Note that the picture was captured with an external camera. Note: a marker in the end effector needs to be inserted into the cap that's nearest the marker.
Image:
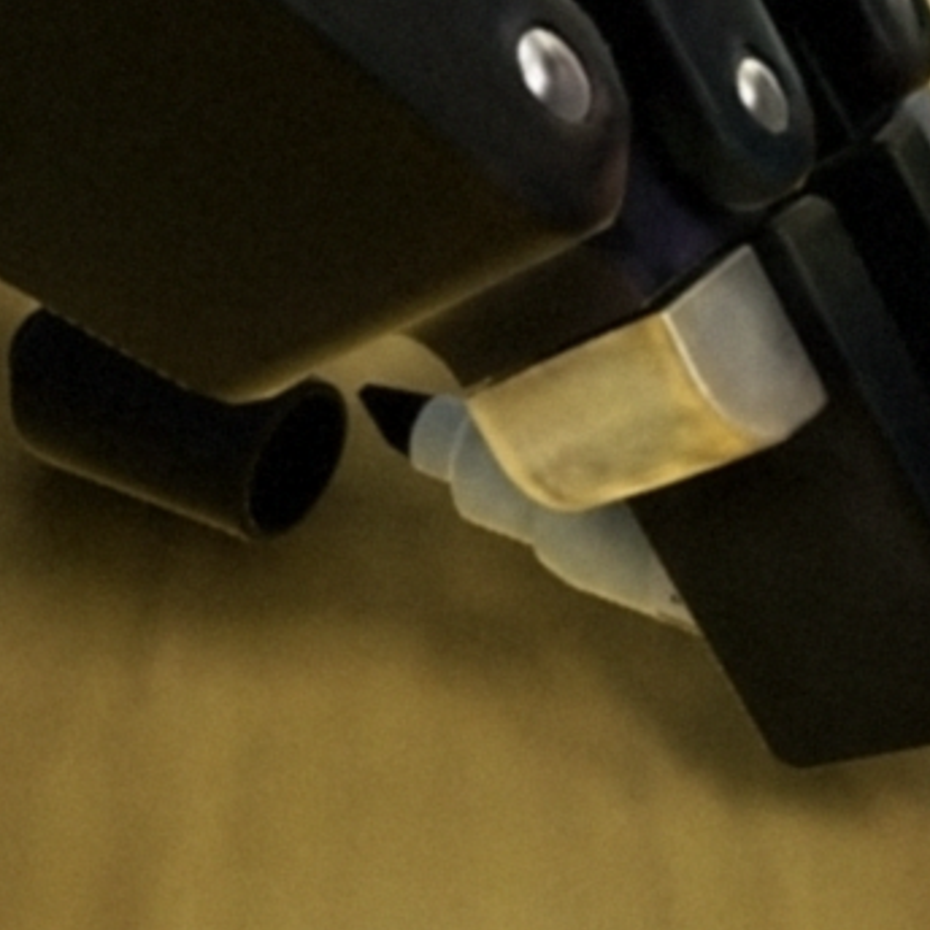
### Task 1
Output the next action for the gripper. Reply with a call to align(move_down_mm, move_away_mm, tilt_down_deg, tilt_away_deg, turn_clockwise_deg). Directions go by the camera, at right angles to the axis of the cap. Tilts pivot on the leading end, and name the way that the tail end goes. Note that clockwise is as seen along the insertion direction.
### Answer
align(7.4, 2.8, 5, 4, 0)
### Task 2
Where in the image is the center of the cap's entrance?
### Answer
[297, 463]
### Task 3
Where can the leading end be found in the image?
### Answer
[364, 401]
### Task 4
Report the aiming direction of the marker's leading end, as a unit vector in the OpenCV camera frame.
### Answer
[-0.91, -0.29, 0.29]
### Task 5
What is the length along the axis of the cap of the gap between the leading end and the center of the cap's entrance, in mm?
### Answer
4.6
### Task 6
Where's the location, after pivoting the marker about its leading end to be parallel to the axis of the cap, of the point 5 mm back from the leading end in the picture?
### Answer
[412, 423]
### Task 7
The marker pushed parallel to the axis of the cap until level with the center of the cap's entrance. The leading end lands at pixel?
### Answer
[320, 381]
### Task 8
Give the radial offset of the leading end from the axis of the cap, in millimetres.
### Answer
7.9
